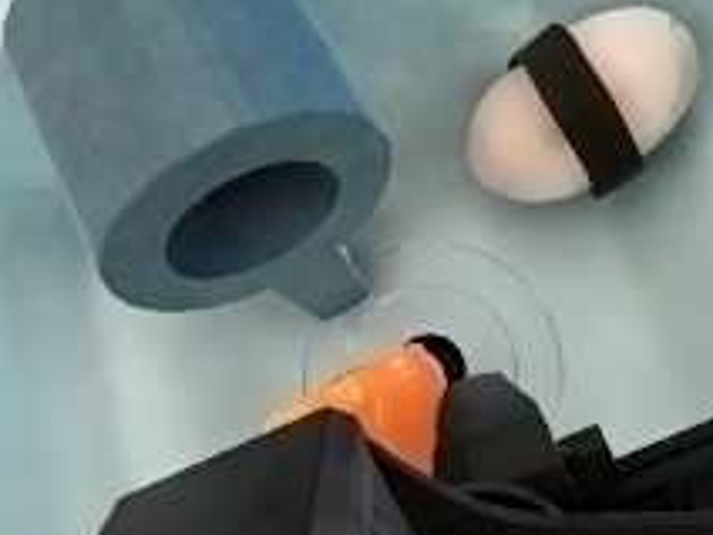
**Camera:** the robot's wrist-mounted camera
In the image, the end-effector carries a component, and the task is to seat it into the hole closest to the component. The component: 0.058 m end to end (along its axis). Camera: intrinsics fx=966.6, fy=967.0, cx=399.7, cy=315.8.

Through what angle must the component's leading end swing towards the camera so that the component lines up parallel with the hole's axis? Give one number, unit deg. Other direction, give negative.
-16

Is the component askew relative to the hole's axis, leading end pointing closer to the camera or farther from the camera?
closer
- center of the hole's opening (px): (254, 223)
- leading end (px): (339, 378)
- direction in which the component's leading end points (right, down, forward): [-0.47, -0.88, 0.07]

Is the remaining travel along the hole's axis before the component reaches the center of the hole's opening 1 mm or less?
no
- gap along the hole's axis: 35 mm
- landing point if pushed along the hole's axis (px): (254, 216)
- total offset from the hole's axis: 2 mm
